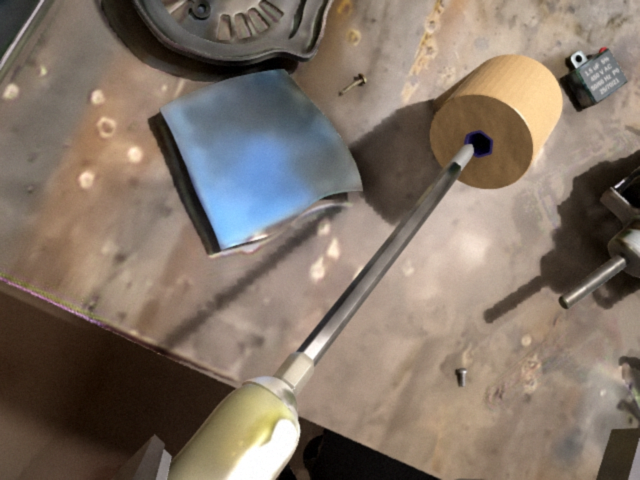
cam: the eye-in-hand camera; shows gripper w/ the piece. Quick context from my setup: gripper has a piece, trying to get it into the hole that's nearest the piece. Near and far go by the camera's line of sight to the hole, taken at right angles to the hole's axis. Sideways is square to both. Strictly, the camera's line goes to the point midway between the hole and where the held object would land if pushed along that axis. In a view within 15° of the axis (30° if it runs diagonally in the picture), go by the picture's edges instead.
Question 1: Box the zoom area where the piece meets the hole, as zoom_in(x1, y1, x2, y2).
zoom_in(430, 80, 530, 180)
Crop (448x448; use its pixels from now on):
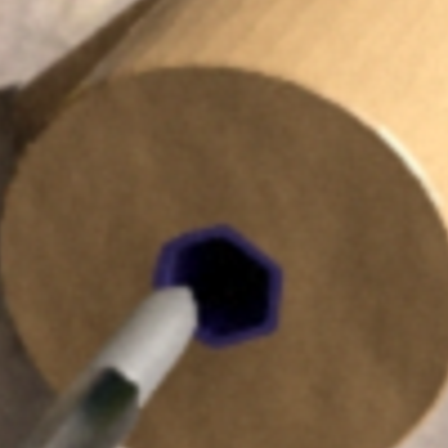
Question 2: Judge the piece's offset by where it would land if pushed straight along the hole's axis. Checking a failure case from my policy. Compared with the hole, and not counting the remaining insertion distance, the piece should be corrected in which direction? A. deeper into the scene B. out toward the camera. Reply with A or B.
A
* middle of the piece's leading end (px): [186, 292]
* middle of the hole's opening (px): [218, 287]
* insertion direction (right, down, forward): [0.55, -0.59, 0.60]
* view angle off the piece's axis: 35 degrees
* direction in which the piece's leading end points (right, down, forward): [0.54, -0.58, 0.61]
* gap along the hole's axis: 7.5 mm
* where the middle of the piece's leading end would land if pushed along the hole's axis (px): [214, 256]
